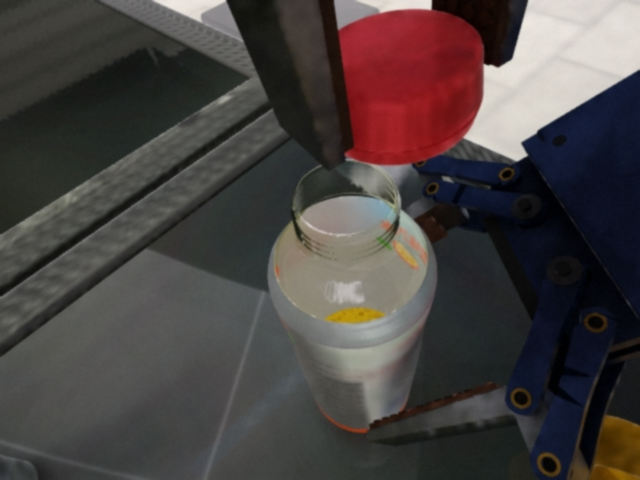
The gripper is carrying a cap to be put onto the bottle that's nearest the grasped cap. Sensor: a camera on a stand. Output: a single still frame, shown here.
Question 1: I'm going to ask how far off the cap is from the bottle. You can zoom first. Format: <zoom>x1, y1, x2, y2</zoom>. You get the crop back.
<zoom>240, 0, 560, 320</zoom>
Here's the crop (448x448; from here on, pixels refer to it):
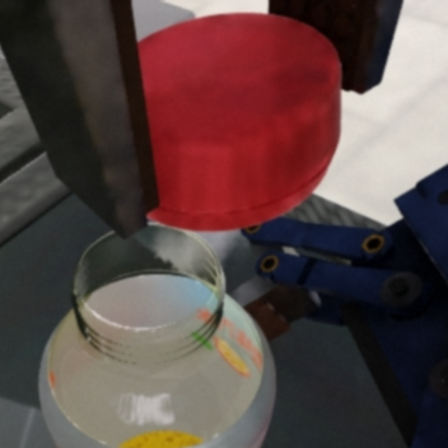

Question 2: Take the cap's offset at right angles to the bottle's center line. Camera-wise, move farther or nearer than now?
Nearer

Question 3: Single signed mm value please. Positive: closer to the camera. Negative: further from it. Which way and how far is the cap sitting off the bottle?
-9

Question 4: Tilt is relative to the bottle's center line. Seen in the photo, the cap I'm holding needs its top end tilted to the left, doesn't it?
No

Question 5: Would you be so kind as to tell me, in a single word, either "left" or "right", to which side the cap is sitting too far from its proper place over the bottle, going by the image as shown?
right
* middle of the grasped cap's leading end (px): (218, 163)
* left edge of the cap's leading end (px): (116, 175)
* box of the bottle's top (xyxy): [72, 222, 221, 332]
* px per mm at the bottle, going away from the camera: 3.7
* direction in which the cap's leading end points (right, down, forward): [0.19, 0.59, 0.79]
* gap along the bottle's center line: 18 mm
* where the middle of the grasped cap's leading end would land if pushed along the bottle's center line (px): (214, 238)
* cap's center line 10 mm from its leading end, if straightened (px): (221, 112)
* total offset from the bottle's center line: 17 mm
